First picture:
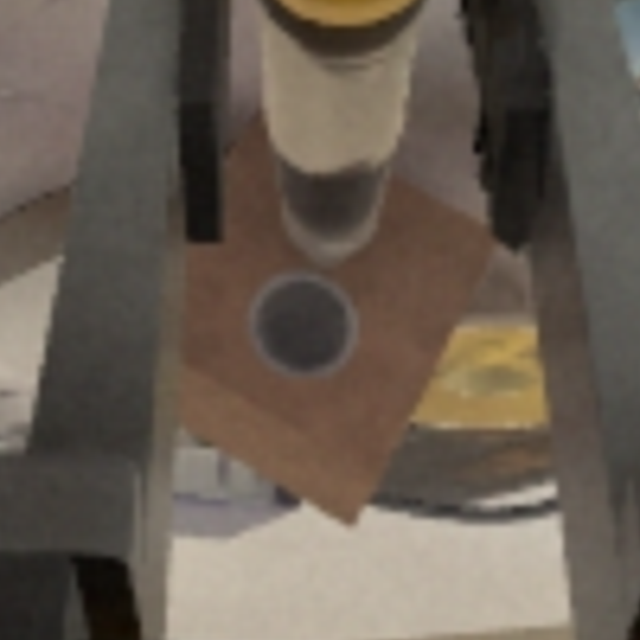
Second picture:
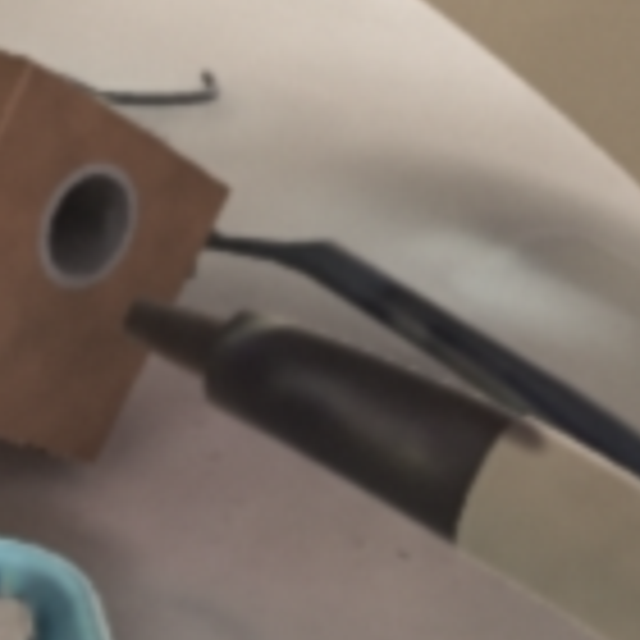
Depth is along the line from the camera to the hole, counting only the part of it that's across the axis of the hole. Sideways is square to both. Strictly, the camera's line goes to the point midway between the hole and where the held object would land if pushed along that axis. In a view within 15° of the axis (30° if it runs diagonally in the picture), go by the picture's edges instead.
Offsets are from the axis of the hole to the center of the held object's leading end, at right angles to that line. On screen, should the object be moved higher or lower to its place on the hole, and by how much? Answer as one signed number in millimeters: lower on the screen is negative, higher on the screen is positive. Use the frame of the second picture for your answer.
+8.4 mm
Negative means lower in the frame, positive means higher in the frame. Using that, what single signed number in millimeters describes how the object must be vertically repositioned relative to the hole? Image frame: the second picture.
+8.4 mm
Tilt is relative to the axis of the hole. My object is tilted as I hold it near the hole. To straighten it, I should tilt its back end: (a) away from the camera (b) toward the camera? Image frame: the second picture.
b
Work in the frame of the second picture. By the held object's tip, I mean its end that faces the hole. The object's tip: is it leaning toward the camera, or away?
toward
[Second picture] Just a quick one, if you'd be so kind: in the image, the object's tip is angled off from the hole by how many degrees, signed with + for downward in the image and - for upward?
+3°
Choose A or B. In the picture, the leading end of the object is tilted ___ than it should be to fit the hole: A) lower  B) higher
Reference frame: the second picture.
A
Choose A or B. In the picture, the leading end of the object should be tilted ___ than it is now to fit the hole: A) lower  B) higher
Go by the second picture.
B
